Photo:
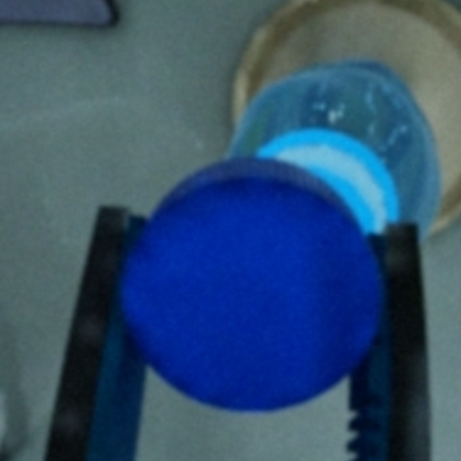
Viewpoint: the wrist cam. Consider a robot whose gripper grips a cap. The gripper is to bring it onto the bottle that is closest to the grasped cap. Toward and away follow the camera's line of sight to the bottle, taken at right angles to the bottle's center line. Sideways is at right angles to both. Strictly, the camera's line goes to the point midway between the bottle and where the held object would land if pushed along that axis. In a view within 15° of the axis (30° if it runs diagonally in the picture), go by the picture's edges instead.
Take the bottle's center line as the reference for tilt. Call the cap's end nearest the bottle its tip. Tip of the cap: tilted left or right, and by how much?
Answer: Left by 10.8°

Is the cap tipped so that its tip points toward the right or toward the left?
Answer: Its tip points toward the left.

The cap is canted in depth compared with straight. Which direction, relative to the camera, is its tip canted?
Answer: Away from the camera

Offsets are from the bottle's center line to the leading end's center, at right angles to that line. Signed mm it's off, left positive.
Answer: 6.2 mm

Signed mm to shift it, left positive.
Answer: -6.2 mm
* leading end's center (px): [254, 262]
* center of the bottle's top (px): [303, 237]
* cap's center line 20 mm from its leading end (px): [250, 310]
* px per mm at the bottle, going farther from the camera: 4.2
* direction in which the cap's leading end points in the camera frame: [0.10, -0.31, 0.94]
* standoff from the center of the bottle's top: 20.8 mm
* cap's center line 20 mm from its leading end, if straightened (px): [222, 311]
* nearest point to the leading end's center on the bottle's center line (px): [285, 275]
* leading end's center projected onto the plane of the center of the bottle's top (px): [277, 226]
